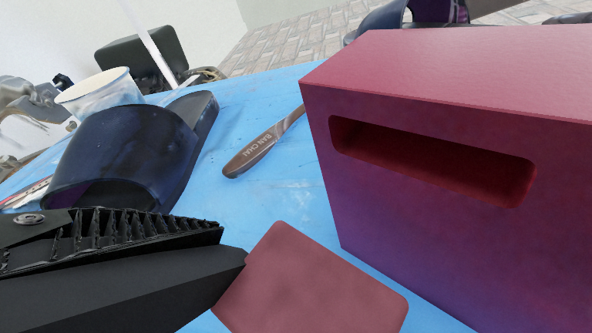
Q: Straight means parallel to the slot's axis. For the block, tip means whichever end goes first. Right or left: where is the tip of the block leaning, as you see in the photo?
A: left
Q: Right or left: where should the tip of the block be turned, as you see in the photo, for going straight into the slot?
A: right
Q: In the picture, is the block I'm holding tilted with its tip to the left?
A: Yes
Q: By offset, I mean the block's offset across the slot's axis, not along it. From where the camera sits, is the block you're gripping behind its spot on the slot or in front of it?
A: Behind
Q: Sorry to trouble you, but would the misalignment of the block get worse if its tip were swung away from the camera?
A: No
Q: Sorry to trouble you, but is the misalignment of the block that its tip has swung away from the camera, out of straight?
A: No
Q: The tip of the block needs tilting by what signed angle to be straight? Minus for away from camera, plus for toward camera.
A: -2°
